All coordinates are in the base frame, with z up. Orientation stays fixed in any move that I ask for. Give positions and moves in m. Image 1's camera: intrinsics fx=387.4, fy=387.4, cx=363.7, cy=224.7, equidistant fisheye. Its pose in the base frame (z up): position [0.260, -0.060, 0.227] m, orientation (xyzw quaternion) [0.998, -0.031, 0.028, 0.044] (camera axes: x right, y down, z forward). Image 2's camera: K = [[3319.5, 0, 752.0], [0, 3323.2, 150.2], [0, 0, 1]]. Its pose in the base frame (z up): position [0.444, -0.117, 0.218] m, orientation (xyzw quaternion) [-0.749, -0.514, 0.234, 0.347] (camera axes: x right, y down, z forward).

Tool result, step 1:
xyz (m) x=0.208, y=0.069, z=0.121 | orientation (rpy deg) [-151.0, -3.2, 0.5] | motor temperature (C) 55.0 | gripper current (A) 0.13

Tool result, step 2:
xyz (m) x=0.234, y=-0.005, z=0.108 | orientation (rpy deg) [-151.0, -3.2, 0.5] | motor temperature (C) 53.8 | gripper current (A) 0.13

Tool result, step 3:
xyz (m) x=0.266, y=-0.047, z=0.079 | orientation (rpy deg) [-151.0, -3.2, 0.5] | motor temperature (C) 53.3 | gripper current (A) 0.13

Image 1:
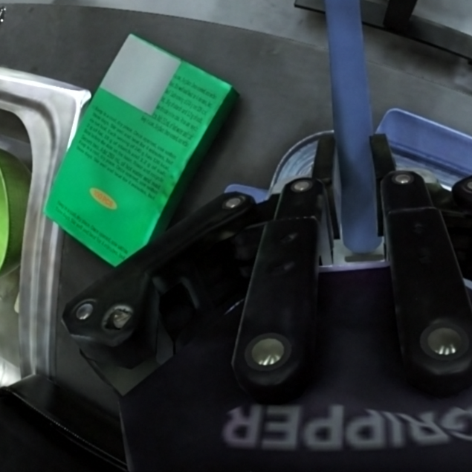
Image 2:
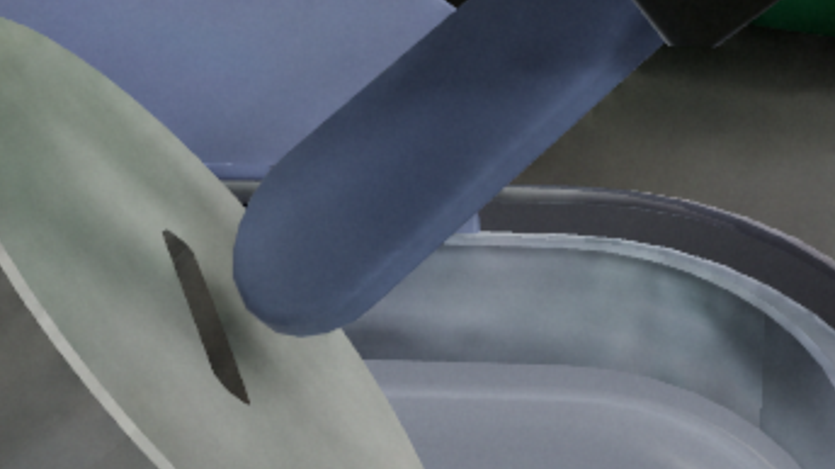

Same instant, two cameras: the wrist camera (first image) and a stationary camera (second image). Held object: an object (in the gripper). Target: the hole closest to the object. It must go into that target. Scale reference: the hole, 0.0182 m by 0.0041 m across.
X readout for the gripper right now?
0.266 m
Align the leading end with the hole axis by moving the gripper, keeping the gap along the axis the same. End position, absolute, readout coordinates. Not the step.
x=0.266, y=-0.048, z=0.080
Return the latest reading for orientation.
[-151.0, -3.2, 0.5]
